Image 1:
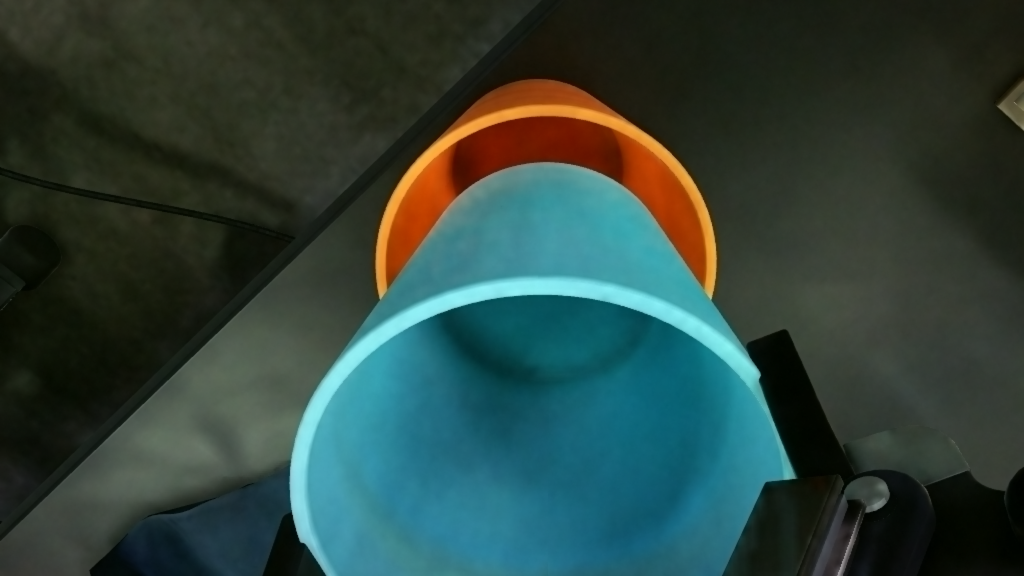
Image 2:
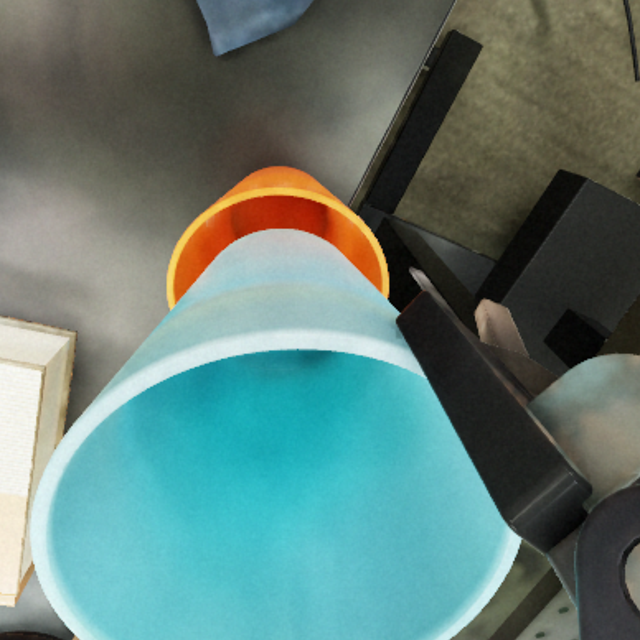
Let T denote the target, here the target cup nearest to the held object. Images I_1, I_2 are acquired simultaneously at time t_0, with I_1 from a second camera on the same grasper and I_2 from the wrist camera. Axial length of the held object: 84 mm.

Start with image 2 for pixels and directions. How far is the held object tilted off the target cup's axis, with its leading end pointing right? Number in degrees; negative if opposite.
-1
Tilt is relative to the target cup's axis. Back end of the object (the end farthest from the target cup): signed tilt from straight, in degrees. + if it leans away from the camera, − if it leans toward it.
-3°
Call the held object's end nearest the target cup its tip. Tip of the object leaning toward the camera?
No
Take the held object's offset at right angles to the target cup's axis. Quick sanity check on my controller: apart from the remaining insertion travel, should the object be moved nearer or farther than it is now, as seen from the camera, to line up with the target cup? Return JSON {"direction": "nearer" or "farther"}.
{"direction": "nearer"}
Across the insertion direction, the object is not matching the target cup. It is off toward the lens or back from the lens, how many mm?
Back from the lens, 0.9 mm.
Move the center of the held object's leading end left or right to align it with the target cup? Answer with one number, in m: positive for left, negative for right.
0.0004
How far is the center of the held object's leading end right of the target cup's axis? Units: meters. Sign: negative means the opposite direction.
0.0004
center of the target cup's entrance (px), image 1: (546, 273)
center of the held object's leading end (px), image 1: (546, 276)
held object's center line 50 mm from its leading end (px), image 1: (544, 393)
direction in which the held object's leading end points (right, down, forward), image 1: [0.04, -0.44, 0.90]
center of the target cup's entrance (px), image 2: (279, 294)
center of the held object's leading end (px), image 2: (280, 303)
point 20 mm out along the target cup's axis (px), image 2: (279, 326)
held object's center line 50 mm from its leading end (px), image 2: (284, 402)
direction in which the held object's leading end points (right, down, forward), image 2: [-0.08, -0.30, 0.95]
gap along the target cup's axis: 0.0044 m
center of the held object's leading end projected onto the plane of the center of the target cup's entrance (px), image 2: (280, 296)
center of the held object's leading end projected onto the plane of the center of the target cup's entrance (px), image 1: (546, 269)
